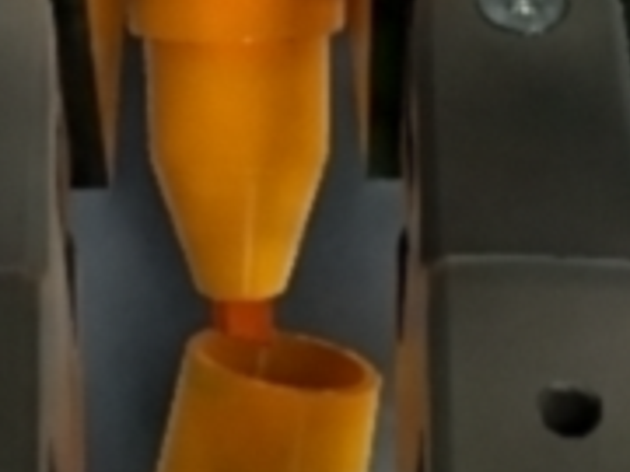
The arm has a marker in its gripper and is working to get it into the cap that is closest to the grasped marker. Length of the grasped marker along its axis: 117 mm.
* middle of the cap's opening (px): (284, 359)
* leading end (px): (248, 348)
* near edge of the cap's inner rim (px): (279, 385)
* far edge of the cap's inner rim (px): (287, 335)
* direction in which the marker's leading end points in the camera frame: [0.01, 0.99, 0.15]
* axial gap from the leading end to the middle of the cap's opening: 1 mm
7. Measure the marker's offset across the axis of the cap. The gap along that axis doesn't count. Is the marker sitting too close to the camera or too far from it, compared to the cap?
Too close
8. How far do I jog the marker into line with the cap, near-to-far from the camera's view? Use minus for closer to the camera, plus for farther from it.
+2 mm
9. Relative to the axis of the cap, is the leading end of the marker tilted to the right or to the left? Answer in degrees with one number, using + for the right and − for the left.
11
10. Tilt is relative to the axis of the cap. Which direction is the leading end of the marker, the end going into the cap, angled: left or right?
right
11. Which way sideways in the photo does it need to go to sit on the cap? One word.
right
